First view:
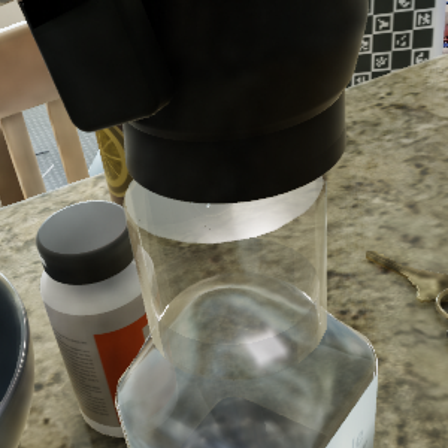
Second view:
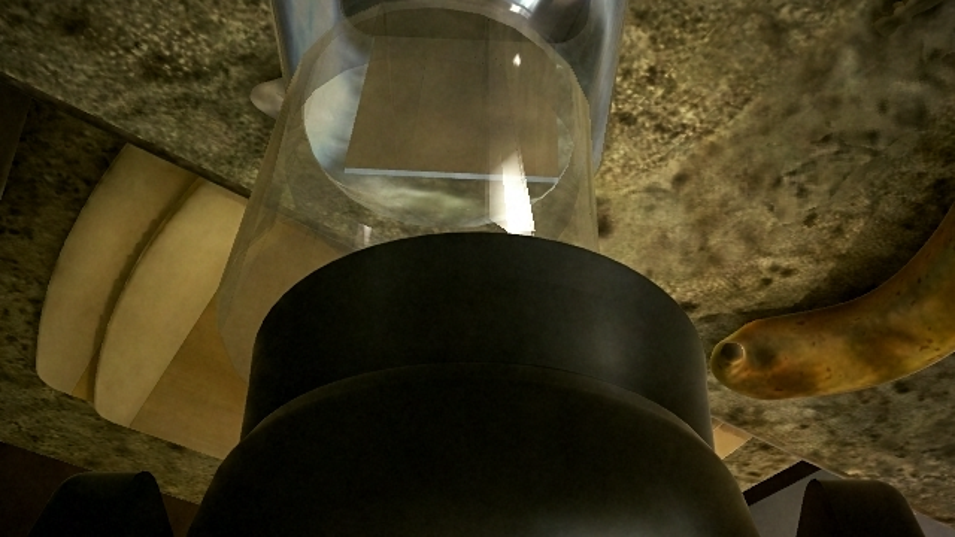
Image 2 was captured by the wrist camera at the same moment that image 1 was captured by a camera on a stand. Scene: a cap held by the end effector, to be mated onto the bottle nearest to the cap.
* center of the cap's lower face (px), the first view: [231, 146]
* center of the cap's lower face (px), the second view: [478, 386]
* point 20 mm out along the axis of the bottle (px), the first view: [210, 100]
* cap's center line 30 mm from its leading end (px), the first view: [223, 9]
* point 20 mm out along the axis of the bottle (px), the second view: [387, 520]
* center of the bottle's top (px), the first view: [220, 184]
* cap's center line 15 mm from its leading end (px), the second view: [475, 517]

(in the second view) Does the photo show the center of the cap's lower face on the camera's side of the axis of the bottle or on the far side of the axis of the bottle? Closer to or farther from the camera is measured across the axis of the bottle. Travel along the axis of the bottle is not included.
camera's side
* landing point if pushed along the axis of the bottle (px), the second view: [480, 350]
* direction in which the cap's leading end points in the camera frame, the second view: [0.02, -0.74, 0.67]
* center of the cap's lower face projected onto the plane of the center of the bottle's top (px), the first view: [233, 165]

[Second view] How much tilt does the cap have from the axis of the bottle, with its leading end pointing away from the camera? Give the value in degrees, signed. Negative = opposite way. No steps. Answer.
-1

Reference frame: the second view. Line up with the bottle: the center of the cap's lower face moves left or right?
left

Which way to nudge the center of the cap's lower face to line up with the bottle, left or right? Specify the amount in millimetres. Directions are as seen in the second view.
left, 8 mm
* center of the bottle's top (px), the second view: [409, 356]

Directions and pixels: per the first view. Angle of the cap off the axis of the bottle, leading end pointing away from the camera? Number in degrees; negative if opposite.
-1

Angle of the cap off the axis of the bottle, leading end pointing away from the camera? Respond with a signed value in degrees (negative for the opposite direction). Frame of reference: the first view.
-1
